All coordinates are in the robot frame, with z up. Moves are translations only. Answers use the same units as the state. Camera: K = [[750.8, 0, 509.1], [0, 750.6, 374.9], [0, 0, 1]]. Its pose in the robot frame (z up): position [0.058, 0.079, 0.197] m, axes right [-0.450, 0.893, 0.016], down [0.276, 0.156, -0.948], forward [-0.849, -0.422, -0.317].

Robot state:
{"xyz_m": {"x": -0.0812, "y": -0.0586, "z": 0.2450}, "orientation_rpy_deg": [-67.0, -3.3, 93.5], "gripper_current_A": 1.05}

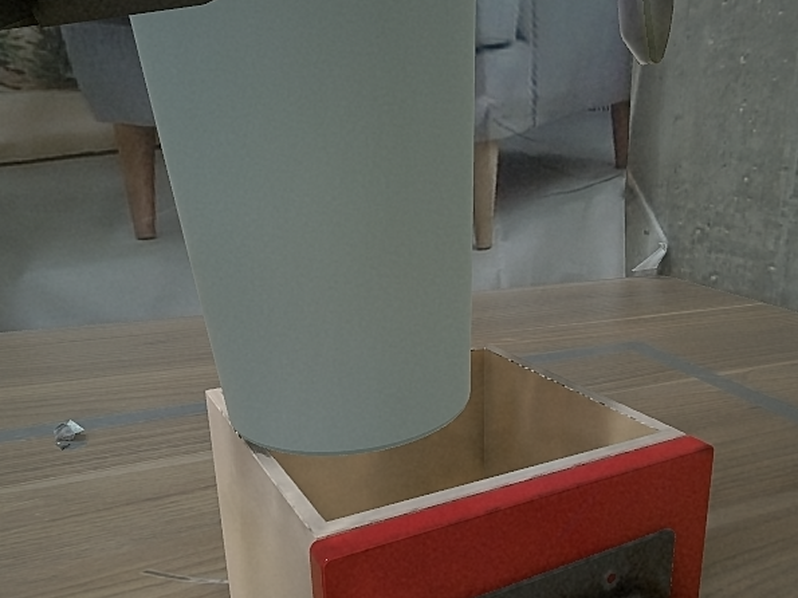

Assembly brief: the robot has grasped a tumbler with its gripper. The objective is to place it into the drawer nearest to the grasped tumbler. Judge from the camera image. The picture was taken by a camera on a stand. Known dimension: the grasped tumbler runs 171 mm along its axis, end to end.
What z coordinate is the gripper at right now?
0.2450 m
